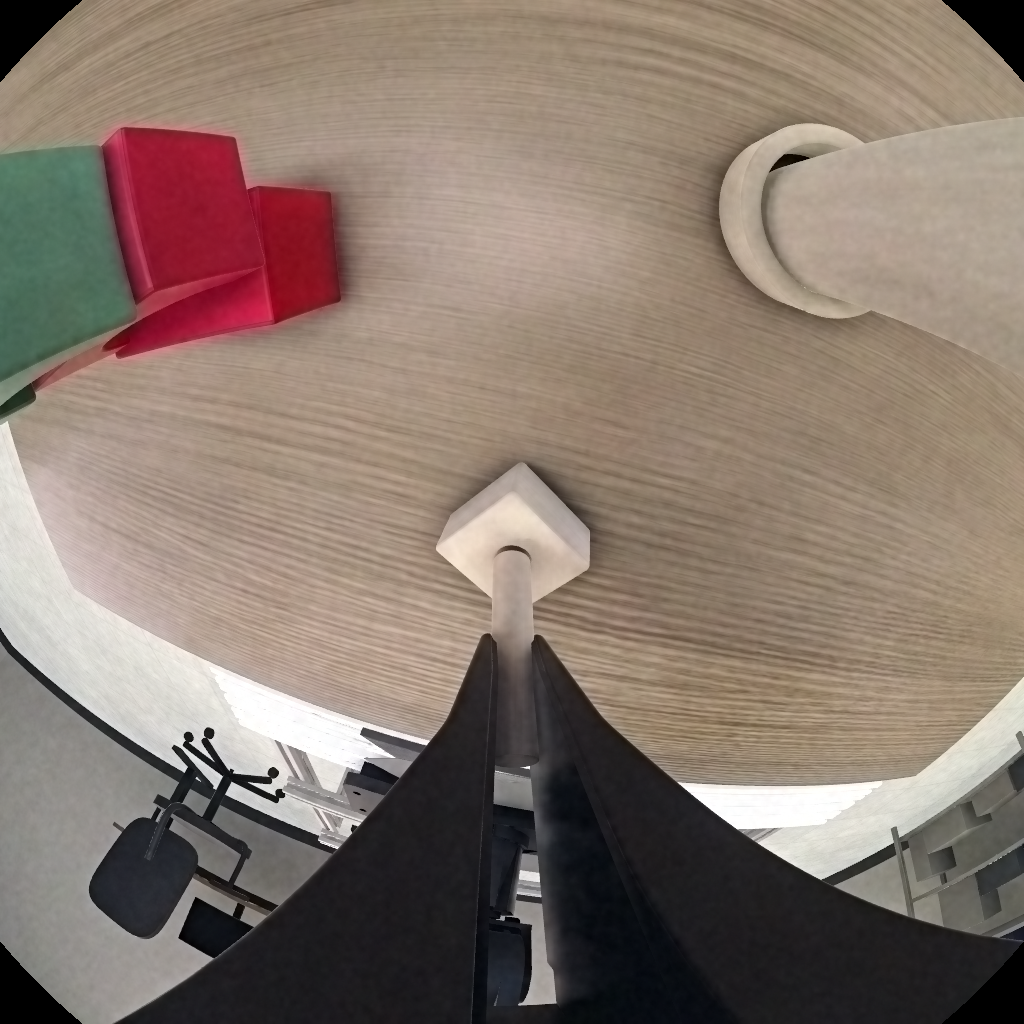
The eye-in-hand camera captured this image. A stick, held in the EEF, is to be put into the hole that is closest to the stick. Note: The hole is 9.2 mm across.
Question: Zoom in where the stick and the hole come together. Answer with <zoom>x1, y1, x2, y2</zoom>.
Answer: <zoom>390, 470, 590, 670</zoom>
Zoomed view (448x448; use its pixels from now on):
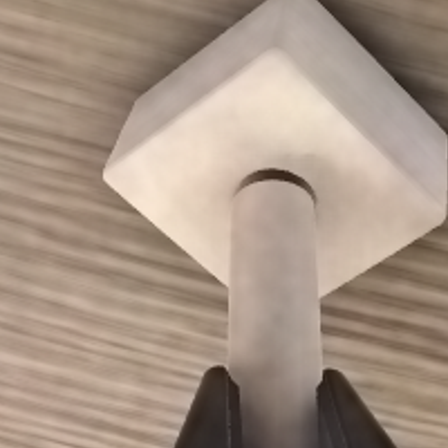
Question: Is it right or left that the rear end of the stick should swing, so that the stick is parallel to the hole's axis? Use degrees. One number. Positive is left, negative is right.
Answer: 11
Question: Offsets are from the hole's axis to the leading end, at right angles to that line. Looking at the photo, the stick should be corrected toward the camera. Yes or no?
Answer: No
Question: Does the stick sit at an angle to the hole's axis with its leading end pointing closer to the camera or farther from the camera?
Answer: Closer
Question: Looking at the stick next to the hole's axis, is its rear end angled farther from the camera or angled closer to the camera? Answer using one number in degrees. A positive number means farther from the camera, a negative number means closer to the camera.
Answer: 8
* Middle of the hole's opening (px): [275, 204]
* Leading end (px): [272, 206]
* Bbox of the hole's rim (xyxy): [235, 171, 316, 236]
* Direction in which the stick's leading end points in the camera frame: [-0.01, -0.68, 0.73]
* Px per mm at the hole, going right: 8.7
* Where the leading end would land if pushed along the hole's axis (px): [279, 175]
